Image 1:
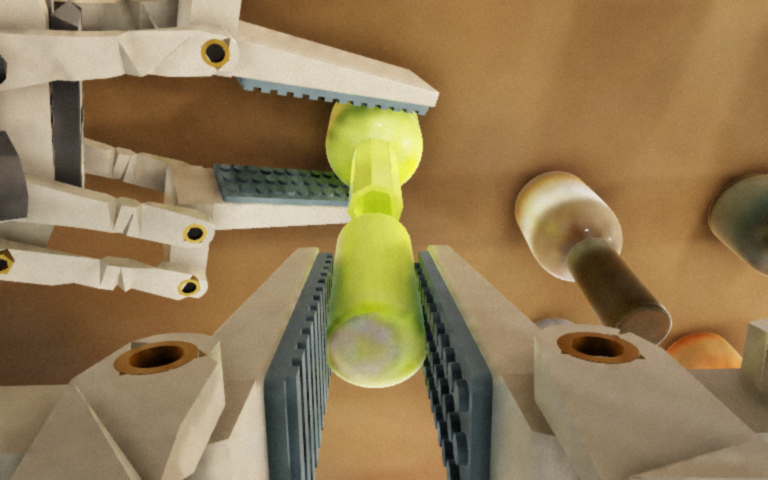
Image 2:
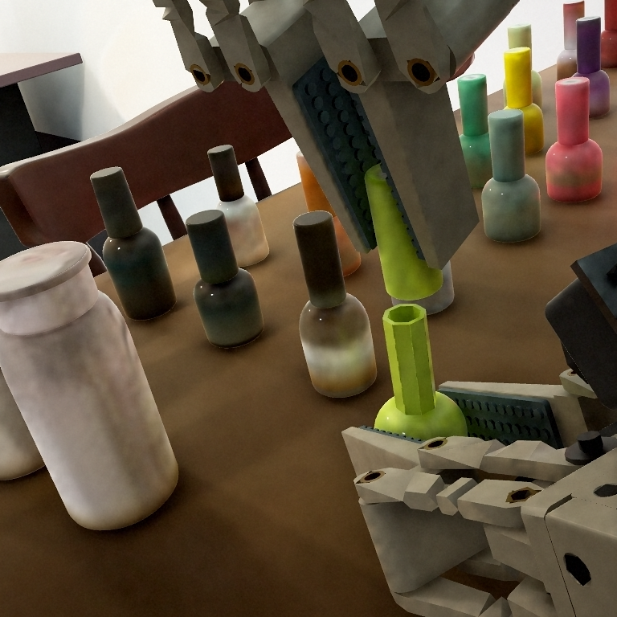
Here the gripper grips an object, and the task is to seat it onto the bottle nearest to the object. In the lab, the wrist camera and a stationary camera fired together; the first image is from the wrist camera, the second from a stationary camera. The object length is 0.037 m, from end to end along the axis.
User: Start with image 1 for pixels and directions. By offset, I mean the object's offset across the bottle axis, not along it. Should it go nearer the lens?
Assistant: Yes
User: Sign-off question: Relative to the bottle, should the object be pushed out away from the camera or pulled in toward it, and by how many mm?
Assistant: In toward the camera, 5.8 mm
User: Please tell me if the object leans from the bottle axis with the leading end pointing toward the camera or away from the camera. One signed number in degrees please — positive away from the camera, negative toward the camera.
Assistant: 2
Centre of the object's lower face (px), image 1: (373, 245)
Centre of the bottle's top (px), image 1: (375, 209)
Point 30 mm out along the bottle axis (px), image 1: (377, 282)
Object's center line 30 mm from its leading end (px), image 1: (375, 325)
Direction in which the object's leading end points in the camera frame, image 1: [-0.03, -0.46, 0.89]
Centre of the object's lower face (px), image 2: (414, 286)
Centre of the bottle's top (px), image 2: (403, 314)
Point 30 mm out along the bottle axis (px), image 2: (389, 219)
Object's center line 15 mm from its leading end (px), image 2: (407, 240)
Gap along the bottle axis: 0.0064 m
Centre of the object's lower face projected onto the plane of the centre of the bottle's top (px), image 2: (417, 305)
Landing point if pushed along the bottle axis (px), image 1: (373, 231)
